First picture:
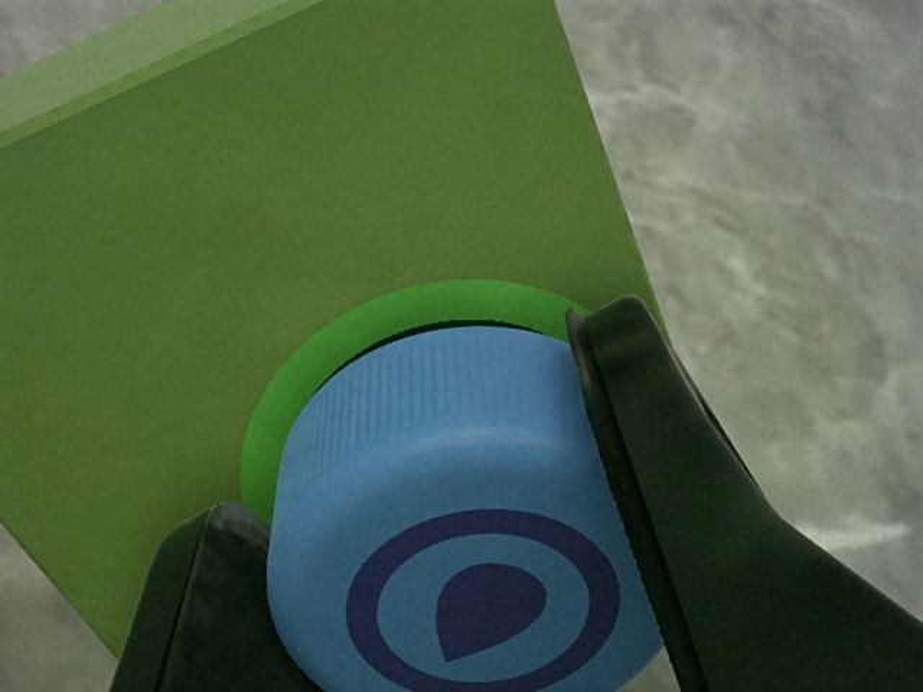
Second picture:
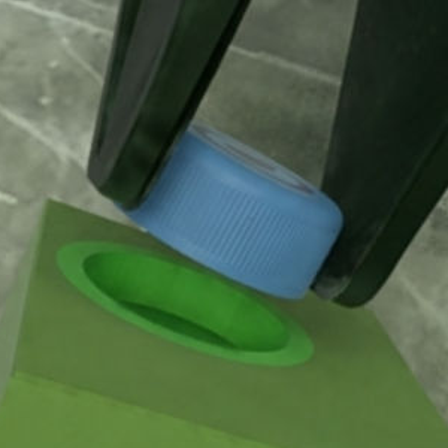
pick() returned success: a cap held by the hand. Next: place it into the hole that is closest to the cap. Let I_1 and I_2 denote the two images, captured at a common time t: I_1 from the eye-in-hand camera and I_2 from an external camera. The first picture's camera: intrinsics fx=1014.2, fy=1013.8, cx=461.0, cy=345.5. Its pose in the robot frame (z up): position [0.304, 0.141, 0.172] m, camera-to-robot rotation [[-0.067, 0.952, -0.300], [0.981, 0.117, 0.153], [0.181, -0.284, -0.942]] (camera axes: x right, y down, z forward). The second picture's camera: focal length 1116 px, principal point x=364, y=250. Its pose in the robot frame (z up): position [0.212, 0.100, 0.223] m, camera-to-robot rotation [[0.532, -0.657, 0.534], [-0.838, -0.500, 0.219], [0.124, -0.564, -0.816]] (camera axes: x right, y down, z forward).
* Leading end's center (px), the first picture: x=471, y=488
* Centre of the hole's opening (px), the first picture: x=457, y=472
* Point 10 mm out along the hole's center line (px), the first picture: x=474, y=536
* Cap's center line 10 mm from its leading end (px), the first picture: x=480, y=572
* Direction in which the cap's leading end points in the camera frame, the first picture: [-0.05, -0.54, 0.84]
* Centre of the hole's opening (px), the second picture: x=188, y=299
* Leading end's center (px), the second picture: x=207, y=241
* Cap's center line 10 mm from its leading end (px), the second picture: x=239, y=182
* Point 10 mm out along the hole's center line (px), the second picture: x=212, y=242
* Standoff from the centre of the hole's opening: 11.4 mm
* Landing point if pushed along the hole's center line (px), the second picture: x=179, y=309
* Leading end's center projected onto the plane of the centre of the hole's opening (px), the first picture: x=452, y=418
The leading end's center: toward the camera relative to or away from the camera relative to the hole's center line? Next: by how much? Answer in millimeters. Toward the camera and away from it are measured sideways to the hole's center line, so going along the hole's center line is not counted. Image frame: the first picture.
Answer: Toward, 6.4 mm
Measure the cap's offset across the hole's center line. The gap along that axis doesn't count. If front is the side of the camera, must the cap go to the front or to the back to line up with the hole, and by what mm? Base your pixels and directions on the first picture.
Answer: To the back, 6.4 mm.
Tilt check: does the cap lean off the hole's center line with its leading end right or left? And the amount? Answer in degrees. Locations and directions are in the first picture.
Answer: Right, 6.6°
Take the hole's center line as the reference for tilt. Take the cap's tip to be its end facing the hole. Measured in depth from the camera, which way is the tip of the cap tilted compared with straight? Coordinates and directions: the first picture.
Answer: Toward the camera
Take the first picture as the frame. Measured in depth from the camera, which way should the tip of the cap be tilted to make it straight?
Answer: Away from the camera
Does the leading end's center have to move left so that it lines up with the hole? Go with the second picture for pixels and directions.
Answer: No
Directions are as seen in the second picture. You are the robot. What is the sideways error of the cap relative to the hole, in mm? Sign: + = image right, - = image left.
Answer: -0.8 mm
